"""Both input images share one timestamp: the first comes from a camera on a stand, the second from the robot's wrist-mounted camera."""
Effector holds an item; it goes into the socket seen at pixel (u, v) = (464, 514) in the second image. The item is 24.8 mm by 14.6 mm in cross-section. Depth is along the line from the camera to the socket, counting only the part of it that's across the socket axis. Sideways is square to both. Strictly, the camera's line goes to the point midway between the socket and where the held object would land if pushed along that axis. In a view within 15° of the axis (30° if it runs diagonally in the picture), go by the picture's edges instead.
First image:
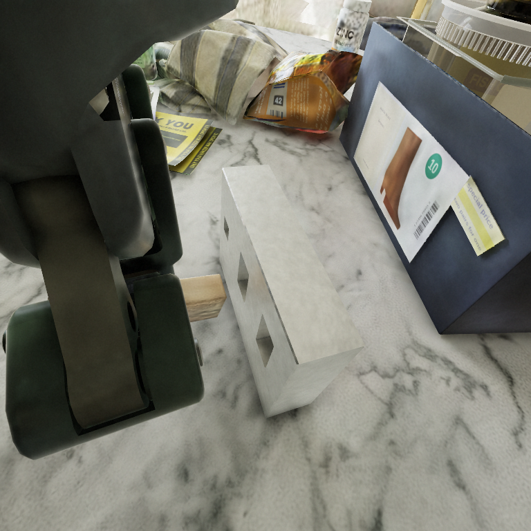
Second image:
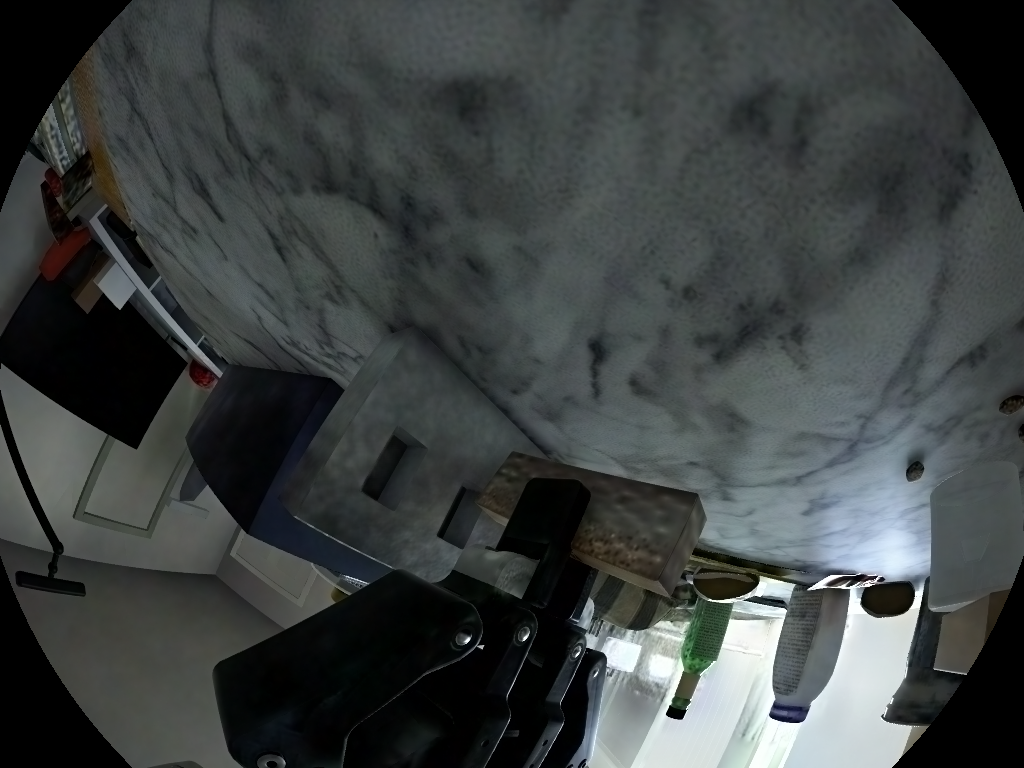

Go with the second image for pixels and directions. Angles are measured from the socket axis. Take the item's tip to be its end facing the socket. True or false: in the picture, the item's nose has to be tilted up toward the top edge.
False

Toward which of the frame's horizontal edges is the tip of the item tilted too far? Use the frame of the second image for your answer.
Toward the top edge

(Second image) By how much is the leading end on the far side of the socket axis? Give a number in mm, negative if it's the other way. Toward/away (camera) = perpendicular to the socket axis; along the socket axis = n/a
5.7

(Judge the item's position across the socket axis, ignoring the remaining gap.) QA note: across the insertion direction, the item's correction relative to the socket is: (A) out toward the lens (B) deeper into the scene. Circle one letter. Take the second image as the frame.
A

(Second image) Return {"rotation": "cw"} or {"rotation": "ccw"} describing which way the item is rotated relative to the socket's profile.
{"rotation": "cw"}

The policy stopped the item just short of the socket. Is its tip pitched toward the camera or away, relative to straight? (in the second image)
Its tip is pitched away from the camera.

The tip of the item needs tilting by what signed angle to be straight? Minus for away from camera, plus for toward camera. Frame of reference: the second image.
+6°

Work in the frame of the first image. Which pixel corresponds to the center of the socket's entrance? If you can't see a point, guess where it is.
(242, 278)

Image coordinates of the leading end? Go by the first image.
(219, 296)

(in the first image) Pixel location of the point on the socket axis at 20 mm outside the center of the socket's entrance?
(203, 285)

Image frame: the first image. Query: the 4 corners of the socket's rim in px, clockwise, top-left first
(240, 250), (249, 275), (244, 303), (237, 280)

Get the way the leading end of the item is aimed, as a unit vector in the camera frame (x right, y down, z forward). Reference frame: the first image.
[0.89, -0.11, 0.44]

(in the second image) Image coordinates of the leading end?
(503, 486)

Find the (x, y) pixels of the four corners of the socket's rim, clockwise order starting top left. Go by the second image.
(465, 476), (489, 494), (463, 550), (435, 535)

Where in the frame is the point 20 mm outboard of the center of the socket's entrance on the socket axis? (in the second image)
(500, 525)

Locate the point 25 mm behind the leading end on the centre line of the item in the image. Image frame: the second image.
(549, 503)

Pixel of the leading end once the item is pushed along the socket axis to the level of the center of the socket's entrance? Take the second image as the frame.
(483, 482)

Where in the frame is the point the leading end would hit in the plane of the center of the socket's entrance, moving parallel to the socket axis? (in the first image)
(239, 292)
